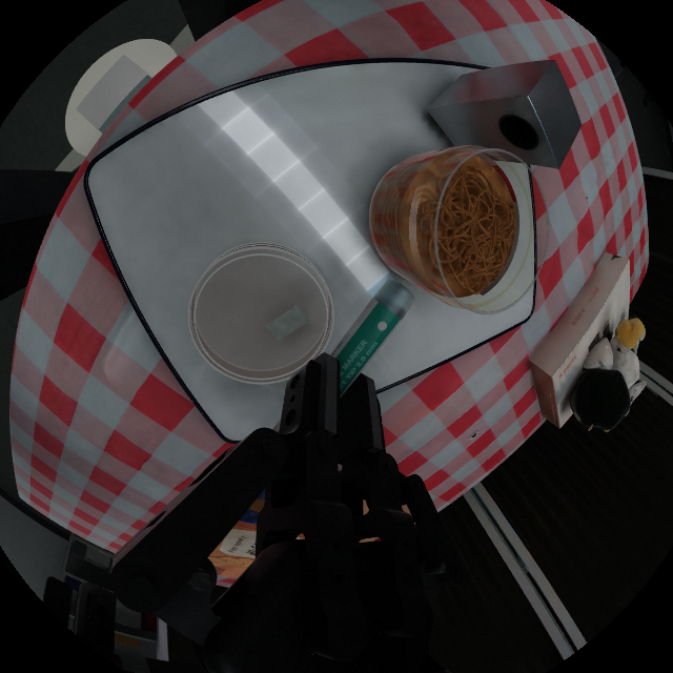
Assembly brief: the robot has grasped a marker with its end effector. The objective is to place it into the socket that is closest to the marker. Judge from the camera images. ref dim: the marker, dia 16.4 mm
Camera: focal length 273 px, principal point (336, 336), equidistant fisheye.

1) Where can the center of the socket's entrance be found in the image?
(518, 132)
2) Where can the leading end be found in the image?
(403, 287)
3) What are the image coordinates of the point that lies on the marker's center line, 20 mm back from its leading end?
(376, 323)
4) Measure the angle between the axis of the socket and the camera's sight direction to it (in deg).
46.0
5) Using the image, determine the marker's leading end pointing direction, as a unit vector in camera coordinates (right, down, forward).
[0.60, -0.79, -0.15]
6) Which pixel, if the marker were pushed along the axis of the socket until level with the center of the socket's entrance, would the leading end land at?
(511, 141)
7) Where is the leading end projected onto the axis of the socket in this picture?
(404, 286)
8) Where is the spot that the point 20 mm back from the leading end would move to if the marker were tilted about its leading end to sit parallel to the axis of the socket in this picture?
(375, 322)
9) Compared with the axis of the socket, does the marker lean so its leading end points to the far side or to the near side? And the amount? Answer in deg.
4.2 degrees to the far side
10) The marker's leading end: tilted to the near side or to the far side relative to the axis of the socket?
far side
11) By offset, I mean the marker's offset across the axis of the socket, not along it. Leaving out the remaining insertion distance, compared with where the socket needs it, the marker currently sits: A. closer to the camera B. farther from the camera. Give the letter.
B
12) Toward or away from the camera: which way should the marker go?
Toward the camera
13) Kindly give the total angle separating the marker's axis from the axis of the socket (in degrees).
4.3
